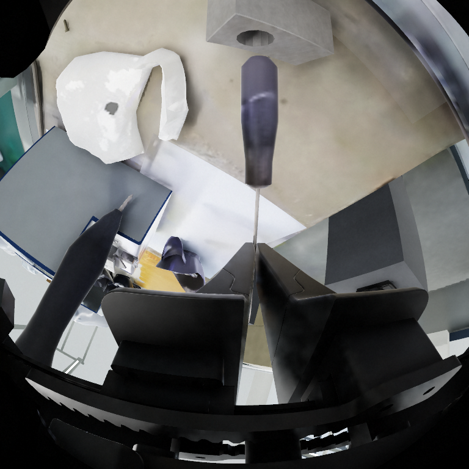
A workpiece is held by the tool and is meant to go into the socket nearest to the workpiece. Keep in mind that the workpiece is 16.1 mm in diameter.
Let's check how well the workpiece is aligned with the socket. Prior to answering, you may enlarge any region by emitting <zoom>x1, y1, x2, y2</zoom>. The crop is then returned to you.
<zoom>170, 10, 350, 190</zoom>
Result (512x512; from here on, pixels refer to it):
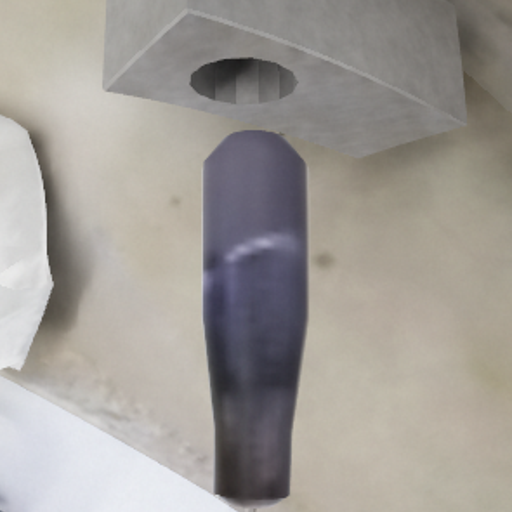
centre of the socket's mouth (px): (243, 82)
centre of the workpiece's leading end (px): (255, 141)
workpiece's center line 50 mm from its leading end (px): (251, 455)
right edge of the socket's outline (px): (298, 84)
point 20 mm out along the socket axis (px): (244, 192)
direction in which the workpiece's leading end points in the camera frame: [0.01, -0.93, -0.37]
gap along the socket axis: 11 mm
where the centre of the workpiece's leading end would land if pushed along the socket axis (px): (254, 82)
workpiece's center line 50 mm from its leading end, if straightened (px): (252, 456)
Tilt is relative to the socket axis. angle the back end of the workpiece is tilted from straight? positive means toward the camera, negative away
-2°
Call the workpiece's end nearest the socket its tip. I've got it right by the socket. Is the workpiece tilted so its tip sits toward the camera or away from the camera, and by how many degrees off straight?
Tip toward the camera, 2°
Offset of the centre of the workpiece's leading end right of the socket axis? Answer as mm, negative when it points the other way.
2
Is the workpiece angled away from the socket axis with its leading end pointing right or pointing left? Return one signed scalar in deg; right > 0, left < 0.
0
